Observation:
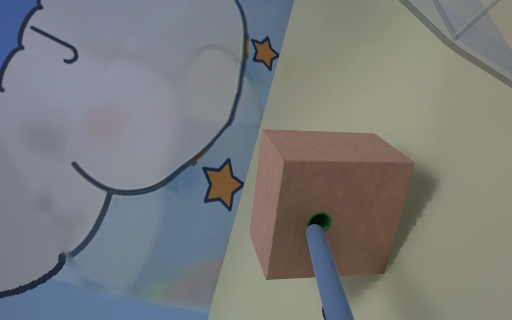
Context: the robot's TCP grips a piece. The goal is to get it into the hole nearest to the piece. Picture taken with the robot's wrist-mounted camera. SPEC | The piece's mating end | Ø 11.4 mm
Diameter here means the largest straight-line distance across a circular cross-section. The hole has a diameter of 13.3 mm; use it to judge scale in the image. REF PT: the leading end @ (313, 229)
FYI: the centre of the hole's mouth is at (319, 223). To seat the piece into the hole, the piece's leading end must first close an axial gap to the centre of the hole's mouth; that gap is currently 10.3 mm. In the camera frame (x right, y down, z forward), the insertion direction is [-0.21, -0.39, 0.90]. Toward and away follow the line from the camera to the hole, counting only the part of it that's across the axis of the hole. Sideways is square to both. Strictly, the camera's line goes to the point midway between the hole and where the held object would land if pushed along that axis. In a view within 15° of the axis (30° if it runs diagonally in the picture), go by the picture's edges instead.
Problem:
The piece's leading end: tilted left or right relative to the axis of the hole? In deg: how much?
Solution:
right, 9°

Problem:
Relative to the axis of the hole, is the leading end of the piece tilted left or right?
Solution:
right

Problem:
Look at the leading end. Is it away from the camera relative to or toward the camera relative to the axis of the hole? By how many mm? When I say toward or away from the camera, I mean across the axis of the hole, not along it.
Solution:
toward, 6.4 mm

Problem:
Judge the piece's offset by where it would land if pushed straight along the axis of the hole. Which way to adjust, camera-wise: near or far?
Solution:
Far.

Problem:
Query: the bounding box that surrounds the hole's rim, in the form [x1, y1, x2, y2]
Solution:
[309, 213, 329, 232]

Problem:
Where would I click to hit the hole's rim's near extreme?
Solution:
(314, 215)

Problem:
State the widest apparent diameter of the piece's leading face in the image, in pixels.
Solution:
16 px

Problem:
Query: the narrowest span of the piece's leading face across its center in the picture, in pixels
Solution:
13 px

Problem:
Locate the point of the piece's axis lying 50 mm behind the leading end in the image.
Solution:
(331, 288)

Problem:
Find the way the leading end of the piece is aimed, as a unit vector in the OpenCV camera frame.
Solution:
[-0.04, -0.41, 0.91]

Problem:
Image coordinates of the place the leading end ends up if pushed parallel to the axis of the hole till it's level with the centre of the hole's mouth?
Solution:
(308, 220)

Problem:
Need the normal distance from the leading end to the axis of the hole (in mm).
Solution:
8.2 mm
